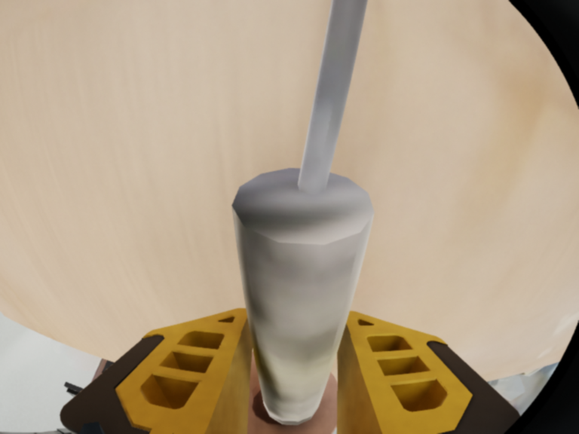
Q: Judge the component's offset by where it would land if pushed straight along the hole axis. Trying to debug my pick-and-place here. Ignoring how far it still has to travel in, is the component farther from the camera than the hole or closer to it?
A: Closer
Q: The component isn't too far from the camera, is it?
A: No, it isn't.
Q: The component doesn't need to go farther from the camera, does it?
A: Yes, it does.
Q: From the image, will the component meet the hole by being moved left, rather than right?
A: Yes
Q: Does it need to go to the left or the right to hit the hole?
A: left
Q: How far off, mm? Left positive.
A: -6.6 mm
